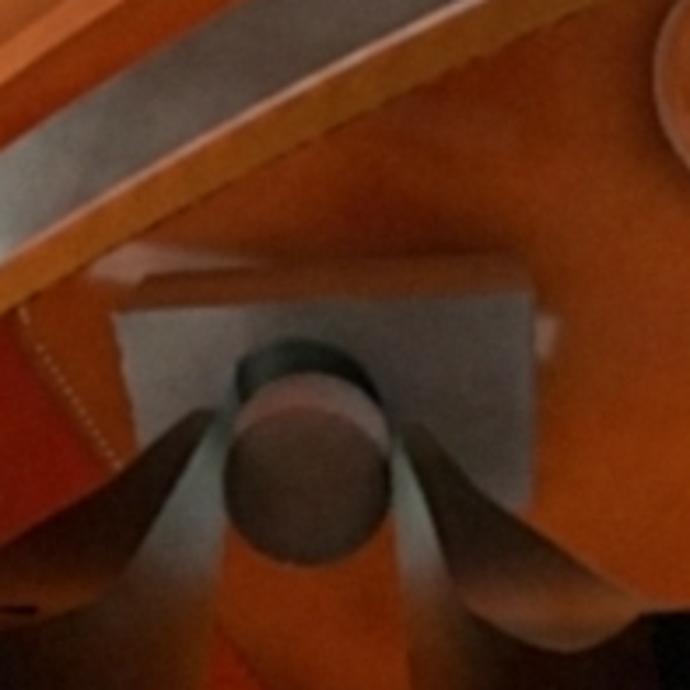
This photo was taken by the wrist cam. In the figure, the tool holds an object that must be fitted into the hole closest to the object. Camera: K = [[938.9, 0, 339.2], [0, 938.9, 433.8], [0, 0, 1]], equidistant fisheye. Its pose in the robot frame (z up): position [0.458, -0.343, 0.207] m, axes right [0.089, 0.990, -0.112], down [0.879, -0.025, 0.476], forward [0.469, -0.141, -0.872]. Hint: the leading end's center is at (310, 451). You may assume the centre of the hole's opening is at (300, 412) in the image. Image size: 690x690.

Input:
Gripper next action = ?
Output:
Tilt the object's back end 2 degrees left and 13 degrees to the far side, pivoting on its leading end. Shift the object 3.7 mm left and 4.1 mm to the near side. Then guide it straight in.
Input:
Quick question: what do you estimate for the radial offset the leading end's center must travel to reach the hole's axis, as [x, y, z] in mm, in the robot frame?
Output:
[-5.2, -2.0, 0.0]
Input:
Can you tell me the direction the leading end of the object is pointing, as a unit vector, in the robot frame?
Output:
[0.19, -0.12, -0.97]
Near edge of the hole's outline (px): (322, 340)
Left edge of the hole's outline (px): (222, 388)
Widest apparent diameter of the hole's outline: 163 px
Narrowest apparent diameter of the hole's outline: 143 px
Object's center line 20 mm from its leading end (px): (305, 491)
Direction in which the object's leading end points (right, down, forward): [0.01, -0.29, 0.96]
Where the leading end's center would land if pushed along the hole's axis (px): (314, 437)
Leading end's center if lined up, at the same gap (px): (296, 425)
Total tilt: 13 degrees
